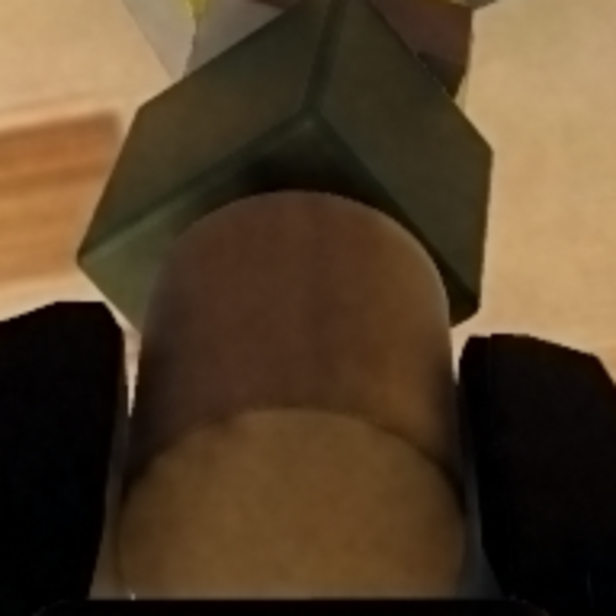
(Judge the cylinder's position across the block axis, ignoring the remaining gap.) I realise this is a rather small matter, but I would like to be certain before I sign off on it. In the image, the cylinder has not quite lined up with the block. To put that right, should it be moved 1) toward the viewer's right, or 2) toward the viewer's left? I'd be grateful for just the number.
2
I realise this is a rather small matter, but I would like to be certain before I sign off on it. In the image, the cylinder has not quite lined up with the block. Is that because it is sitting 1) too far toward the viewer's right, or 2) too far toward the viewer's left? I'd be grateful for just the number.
1
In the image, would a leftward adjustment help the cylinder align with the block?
Yes
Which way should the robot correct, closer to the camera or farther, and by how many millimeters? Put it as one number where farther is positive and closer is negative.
+2.7 mm
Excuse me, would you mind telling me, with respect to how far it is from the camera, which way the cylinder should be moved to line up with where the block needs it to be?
Farther from the camera
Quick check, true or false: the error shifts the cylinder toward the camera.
True
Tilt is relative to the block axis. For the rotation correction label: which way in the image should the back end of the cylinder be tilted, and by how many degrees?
Left, 7°
